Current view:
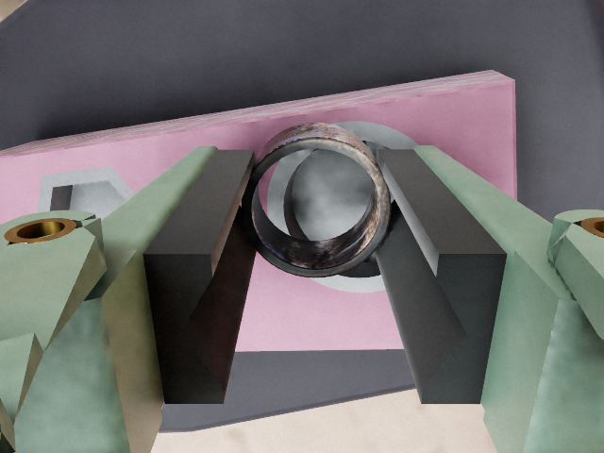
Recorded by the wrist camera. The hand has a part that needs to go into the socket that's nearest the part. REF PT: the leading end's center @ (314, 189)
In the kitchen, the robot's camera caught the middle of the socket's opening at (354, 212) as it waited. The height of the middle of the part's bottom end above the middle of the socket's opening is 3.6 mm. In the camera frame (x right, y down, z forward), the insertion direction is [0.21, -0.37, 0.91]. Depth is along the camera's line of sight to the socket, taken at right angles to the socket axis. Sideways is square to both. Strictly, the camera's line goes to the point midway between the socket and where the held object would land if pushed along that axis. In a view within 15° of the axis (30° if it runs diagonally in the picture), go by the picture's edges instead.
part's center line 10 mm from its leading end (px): (315, 204)
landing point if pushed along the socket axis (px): (317, 184)
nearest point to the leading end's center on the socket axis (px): (352, 218)
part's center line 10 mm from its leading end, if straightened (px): (305, 203)

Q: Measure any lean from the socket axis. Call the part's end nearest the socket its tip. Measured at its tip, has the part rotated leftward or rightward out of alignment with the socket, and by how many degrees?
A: Leftward, 11°

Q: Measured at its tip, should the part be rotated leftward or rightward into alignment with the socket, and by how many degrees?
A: Rightward, 11°

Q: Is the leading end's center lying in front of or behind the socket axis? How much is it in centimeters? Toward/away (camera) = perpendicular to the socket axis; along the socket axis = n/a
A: 0.26 cm in front

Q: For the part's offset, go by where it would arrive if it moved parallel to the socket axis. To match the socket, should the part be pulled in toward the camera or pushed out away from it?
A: Pushed out
